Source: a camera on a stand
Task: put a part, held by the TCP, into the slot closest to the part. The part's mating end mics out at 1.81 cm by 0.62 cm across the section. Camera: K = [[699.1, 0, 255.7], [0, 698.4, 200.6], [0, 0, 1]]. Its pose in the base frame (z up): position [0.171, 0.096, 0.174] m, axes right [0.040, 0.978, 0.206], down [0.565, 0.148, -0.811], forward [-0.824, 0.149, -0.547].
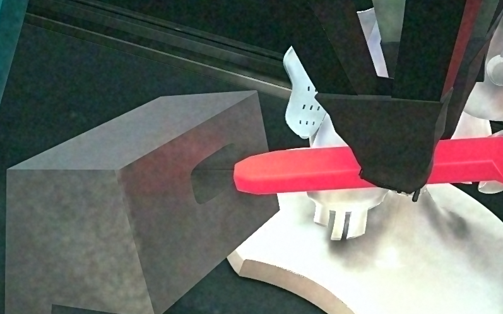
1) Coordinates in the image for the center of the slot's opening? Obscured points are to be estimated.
[217, 173]

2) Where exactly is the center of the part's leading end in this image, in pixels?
[239, 172]

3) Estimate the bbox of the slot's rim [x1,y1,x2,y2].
[190, 143, 240, 204]

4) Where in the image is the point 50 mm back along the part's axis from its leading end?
[417, 168]

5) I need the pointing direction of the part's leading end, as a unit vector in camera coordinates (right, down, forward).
[-0.85, 0.00, 0.53]

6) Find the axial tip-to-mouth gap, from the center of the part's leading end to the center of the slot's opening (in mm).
2.2 mm

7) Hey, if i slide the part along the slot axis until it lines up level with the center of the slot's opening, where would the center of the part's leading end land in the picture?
[233, 172]

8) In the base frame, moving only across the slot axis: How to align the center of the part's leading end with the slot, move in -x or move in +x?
+x

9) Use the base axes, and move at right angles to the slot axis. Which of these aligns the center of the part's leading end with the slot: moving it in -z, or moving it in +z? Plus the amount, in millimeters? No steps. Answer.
+z, 2.4 mm

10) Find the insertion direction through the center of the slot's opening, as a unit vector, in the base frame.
[-0.48, -0.76, -0.44]

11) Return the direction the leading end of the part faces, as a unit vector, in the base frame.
[-0.47, -0.75, -0.46]

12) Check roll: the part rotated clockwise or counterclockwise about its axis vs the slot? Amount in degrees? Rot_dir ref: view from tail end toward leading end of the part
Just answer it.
counterclockwise, 5°

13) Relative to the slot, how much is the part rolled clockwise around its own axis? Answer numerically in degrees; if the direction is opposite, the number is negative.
-5

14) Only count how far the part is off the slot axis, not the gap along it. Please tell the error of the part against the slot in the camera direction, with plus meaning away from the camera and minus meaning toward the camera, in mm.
+7.7 mm

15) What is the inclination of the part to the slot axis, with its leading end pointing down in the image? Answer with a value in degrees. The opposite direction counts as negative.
1

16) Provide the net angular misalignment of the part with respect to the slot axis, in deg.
2°
